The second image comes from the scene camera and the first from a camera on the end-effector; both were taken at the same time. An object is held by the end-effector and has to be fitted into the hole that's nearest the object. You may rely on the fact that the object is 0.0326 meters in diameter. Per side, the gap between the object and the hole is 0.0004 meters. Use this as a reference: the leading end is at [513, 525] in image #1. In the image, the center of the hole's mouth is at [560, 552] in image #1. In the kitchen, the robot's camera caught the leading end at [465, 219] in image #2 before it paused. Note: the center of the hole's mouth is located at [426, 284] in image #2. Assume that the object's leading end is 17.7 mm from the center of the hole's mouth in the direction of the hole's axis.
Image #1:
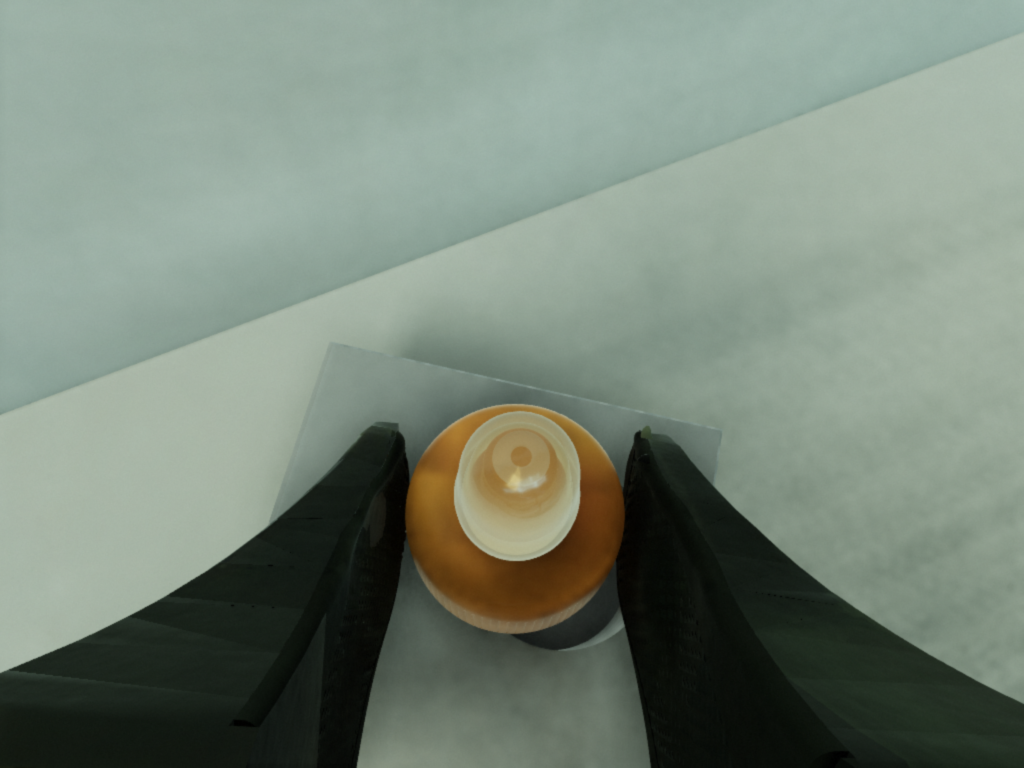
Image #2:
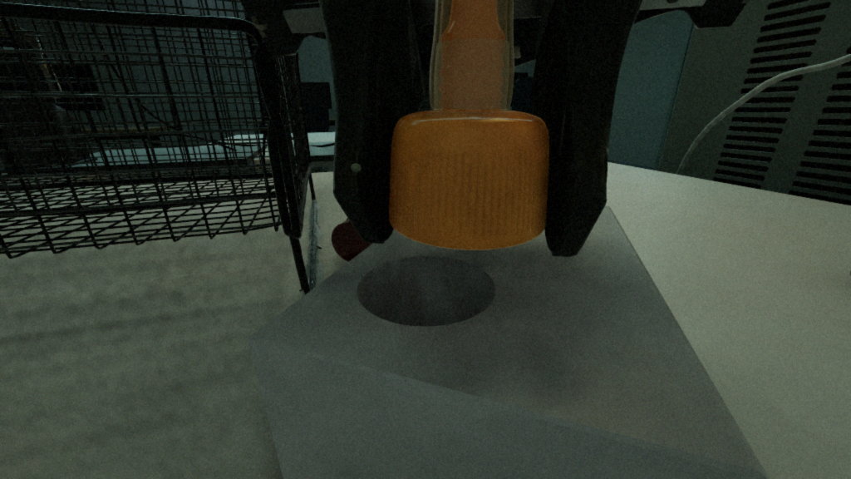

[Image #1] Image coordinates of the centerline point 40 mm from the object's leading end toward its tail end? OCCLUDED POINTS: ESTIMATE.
[516, 460]

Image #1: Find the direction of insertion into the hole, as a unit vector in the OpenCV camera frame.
[-0.02, 0.33, 0.94]

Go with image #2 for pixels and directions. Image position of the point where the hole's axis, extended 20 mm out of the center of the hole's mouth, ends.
[425, 205]

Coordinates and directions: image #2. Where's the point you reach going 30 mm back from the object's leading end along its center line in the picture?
[472, 62]

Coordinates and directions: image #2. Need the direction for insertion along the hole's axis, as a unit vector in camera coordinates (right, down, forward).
[0.01, 0.93, 0.37]

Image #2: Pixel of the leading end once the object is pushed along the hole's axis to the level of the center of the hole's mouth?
[462, 290]

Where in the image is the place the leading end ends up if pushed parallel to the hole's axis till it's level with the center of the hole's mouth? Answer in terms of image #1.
[511, 540]

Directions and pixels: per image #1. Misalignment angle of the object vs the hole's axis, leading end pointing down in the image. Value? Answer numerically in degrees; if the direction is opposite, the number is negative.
1

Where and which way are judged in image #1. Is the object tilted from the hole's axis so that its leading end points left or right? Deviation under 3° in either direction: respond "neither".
neither

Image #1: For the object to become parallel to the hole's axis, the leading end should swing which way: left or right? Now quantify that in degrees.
Left, 1°

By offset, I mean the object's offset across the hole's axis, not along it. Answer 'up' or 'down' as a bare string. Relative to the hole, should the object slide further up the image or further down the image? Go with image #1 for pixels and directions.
down

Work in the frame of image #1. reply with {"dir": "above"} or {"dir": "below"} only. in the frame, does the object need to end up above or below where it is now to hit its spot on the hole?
{"dir": "below"}

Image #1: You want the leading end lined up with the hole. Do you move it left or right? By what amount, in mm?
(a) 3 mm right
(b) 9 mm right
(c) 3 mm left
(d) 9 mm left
b

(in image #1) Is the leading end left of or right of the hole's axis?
Left
